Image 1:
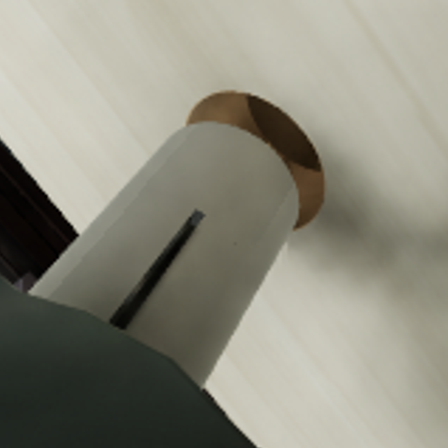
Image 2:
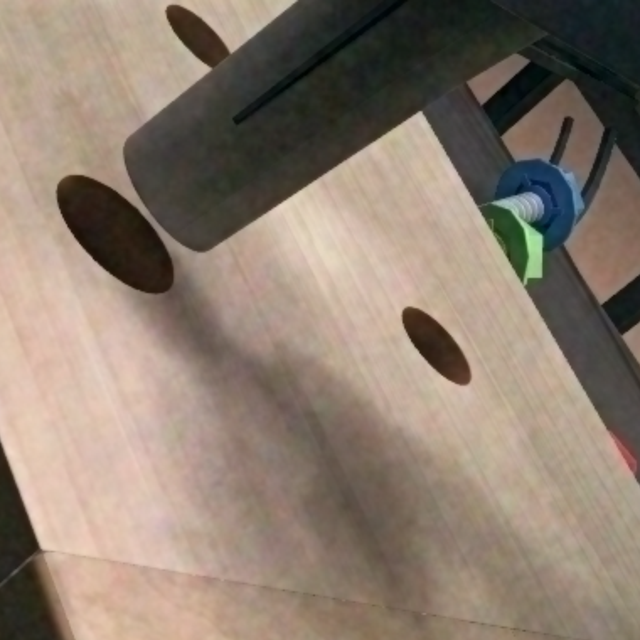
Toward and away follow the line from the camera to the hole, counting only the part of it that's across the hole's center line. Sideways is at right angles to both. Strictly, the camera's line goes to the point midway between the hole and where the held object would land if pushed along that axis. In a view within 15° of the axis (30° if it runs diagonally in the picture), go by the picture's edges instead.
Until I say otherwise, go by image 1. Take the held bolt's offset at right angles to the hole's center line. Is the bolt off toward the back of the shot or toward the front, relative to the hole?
Toward the front
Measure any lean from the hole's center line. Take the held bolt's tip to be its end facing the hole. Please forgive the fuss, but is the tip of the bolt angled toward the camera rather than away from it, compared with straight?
No
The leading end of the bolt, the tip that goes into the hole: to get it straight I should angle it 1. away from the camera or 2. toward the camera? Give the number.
2
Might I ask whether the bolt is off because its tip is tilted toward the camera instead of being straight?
No
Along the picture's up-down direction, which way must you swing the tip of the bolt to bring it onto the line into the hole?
Downward
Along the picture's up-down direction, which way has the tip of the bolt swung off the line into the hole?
Upward
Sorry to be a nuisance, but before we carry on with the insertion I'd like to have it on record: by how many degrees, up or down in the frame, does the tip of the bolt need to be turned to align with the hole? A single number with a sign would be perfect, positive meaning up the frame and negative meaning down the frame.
-6°
